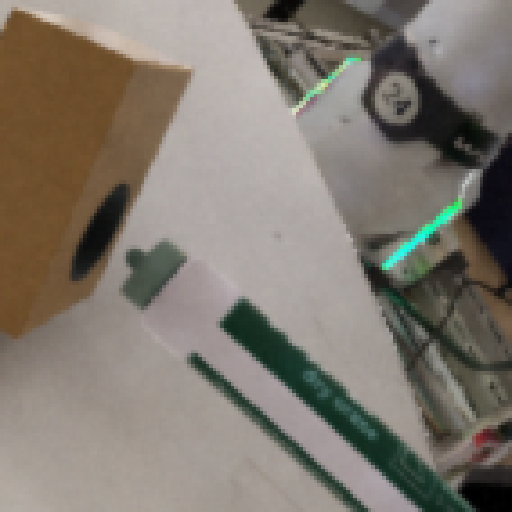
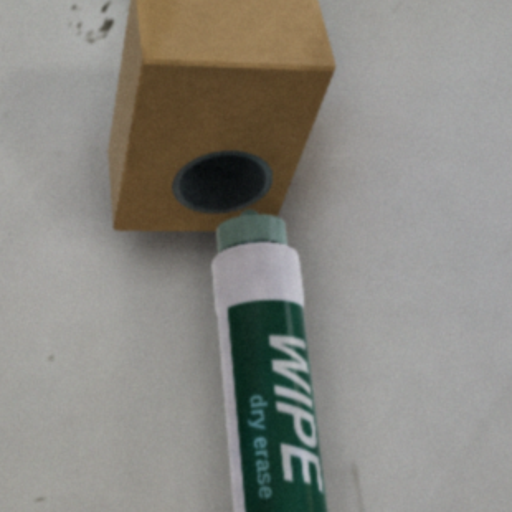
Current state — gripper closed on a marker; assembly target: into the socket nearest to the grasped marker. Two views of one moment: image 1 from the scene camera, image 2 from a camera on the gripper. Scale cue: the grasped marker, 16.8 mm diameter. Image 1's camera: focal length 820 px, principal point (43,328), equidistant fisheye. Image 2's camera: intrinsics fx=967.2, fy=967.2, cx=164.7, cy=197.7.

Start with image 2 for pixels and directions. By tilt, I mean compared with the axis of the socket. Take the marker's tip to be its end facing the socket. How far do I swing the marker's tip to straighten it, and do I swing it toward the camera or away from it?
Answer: 12°, away from the camera

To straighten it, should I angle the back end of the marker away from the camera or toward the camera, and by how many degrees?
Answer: Toward the camera, 12 degrees

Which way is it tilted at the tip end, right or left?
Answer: right

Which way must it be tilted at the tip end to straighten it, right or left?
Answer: left

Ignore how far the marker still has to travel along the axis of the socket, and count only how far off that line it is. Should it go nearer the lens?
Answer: Yes

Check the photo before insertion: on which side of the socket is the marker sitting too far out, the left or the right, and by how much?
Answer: The right, 4.2 mm

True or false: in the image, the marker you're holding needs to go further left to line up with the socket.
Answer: True
